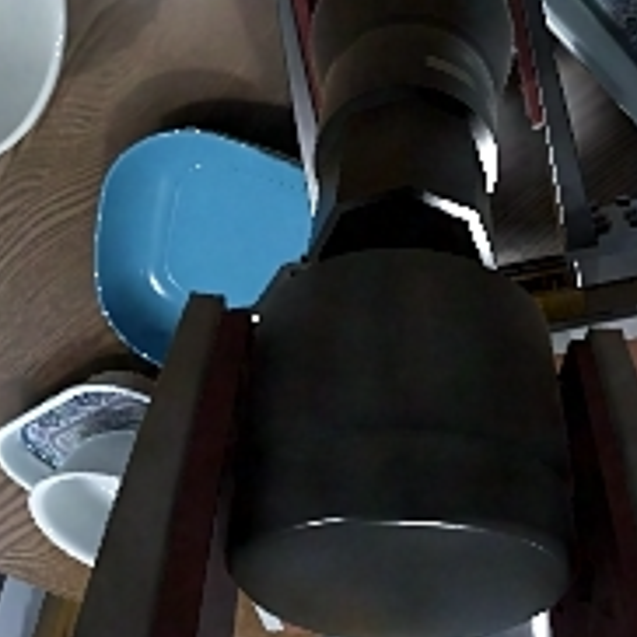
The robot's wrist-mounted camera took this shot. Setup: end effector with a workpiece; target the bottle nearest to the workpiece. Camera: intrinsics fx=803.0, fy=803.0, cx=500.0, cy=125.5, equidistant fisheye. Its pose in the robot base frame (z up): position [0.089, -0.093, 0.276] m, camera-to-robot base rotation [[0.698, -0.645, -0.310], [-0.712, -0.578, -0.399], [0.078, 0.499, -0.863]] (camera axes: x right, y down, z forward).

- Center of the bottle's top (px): [401, 263]
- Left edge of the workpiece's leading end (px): [255, 349]
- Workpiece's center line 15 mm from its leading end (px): [402, 478]
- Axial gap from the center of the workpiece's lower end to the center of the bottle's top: 25.1 mm
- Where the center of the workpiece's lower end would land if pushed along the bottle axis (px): [406, 214]
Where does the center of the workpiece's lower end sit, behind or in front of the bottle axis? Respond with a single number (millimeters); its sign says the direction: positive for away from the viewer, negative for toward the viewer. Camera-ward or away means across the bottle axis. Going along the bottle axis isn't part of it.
-8.3
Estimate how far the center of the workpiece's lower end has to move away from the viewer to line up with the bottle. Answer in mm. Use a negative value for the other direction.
8.3
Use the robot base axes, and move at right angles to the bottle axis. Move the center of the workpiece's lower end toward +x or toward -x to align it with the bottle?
-x
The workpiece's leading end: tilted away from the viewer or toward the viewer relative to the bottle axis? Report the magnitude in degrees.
5° toward
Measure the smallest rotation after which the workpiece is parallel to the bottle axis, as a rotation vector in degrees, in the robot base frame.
[-3, 3, 0]
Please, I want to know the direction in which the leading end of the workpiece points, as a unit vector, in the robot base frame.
[0.06, 0.05, -1.00]
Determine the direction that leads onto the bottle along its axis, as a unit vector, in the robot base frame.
[0.00, 0.00, -1.00]
